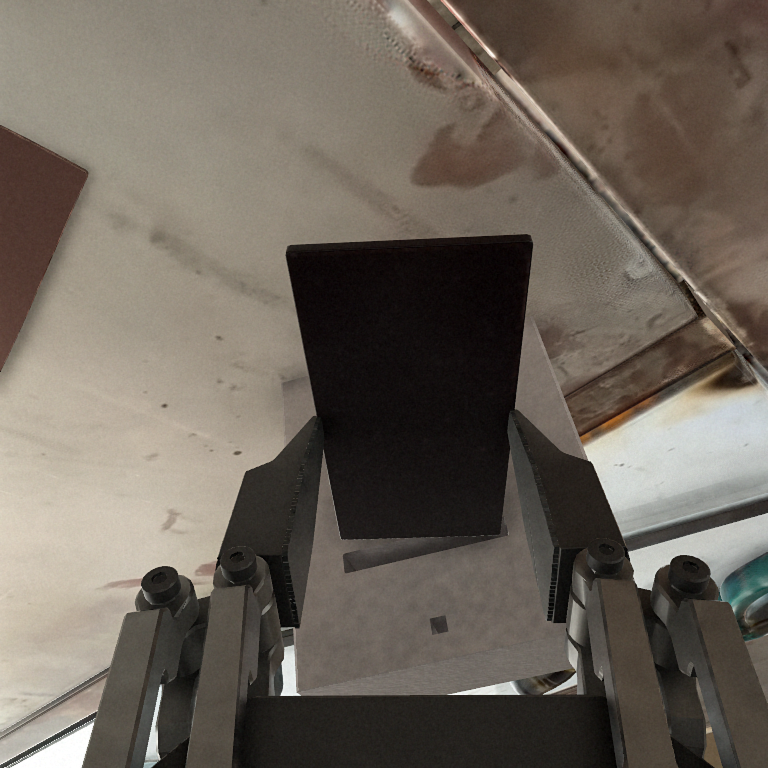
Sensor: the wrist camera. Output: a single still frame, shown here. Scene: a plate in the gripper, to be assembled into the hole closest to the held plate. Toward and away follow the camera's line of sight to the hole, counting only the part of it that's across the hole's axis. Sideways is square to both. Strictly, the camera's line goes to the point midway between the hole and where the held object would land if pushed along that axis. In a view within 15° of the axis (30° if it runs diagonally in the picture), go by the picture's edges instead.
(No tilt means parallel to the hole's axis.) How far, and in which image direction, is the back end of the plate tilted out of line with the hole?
13° to the right
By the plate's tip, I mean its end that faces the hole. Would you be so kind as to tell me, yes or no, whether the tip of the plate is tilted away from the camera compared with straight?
No
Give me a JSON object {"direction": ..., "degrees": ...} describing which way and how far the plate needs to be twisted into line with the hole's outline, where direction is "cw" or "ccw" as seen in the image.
{"direction": "ccw", "degrees": 7}
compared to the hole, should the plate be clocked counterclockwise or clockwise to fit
counterclockwise
